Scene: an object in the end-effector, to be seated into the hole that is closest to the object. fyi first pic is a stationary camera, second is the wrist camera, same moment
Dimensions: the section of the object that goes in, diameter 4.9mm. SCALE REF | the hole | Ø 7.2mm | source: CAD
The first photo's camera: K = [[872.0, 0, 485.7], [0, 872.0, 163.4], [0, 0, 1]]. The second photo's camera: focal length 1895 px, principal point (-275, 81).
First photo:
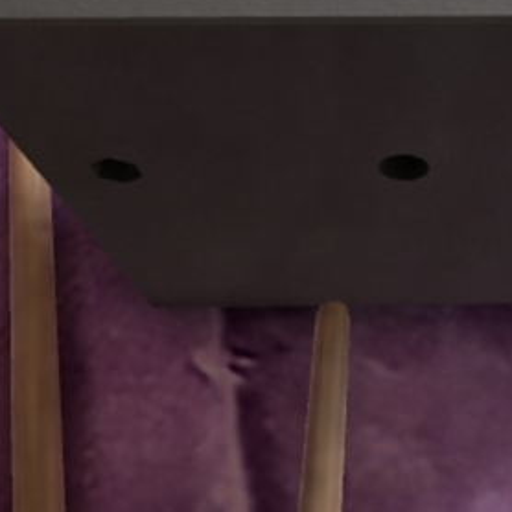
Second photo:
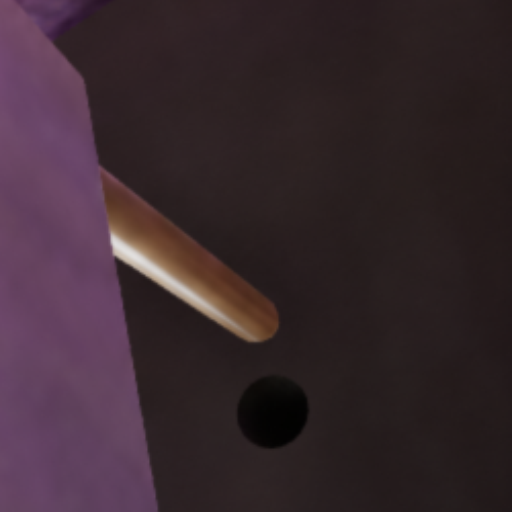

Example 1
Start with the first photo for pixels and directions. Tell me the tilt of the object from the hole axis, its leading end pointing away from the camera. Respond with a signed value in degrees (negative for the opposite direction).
0
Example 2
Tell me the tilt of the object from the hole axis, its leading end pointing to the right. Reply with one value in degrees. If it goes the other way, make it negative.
0
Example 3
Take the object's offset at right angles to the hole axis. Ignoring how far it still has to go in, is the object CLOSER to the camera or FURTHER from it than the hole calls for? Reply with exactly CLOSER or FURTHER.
CLOSER
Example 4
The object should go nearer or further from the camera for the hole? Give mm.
Further, 1.5 mm.
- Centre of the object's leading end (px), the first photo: (334, 303)
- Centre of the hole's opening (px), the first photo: (404, 167)
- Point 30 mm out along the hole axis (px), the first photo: (398, 376)
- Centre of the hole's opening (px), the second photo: (272, 411)
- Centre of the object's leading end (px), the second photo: (263, 325)
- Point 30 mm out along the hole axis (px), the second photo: (127, 318)
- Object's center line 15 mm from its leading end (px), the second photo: (186, 269)
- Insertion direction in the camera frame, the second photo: [0.61, 0.39, 0.69]
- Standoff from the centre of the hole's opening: 21.2 mm
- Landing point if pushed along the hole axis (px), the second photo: (357, 392)
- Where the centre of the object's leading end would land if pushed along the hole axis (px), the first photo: (344, 159)
